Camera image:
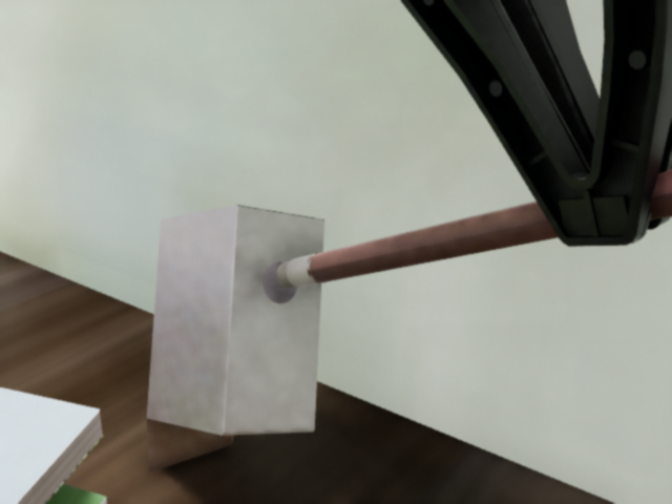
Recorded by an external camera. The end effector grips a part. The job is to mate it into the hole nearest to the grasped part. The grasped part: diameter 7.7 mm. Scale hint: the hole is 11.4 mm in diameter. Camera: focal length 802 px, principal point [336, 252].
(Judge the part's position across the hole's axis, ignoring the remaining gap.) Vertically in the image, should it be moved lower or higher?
Lower

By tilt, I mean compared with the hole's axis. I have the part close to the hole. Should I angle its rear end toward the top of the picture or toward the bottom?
Bottom

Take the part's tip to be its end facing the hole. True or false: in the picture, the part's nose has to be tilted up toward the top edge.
True

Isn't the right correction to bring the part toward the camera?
No

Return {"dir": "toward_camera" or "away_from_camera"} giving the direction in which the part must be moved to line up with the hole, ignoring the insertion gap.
{"dir": "away_from_camera"}

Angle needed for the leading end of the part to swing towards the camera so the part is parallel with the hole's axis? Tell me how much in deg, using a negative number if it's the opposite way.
0

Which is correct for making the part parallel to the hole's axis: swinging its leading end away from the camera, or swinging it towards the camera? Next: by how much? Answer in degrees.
0°

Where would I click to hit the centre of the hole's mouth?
[280, 282]

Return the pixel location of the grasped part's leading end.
[285, 275]

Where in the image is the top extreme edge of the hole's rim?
[279, 261]

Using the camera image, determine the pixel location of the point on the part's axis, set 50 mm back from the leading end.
[415, 247]

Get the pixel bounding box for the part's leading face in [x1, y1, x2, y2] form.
[274, 262, 295, 288]

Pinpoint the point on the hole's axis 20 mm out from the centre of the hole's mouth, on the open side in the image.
[325, 280]

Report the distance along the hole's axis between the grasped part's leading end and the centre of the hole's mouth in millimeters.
5.1 mm

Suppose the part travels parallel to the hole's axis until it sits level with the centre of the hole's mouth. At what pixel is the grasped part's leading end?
[274, 276]

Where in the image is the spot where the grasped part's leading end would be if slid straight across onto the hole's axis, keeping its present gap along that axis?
[291, 282]
